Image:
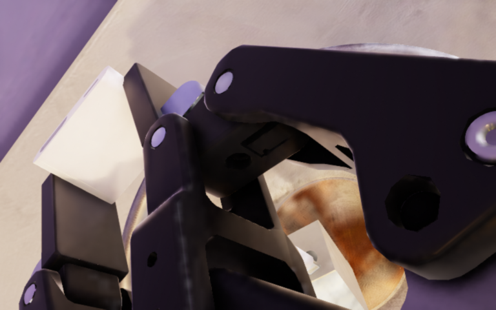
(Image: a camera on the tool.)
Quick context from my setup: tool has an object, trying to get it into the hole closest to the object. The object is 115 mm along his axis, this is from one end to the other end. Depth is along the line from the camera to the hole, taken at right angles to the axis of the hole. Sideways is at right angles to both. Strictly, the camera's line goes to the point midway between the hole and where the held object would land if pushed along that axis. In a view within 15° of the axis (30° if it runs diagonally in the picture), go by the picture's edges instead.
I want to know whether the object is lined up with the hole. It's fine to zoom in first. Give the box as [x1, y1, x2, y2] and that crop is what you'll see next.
[270, 210, 370, 310]
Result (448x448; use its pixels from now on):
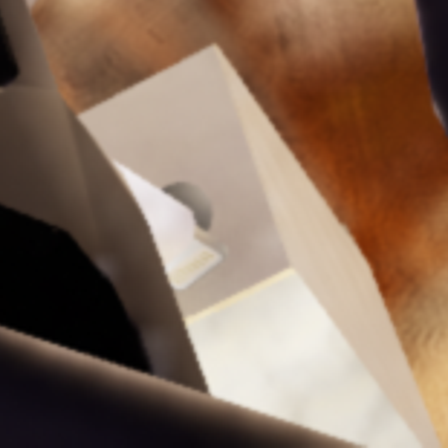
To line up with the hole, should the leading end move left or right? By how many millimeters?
Left, 1.7 mm
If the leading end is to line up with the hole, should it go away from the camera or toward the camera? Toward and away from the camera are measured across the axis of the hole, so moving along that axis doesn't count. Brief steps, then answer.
Leading end at [205, 270], hole at [153, 231]
Gap along the axis ≈ 0.6 mm
Pushed straight in, it lands at [208, 274]
Its miss has a component of 68.0 px toward the camera
Scale that way ≈ 7.36 px/mm
Offset = 68.0 / 7.36 = 9.2 mm
Final answer: Away
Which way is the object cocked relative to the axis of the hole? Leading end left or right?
Right
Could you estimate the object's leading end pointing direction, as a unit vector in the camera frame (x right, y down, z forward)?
[0.70, 0.52, 0.49]
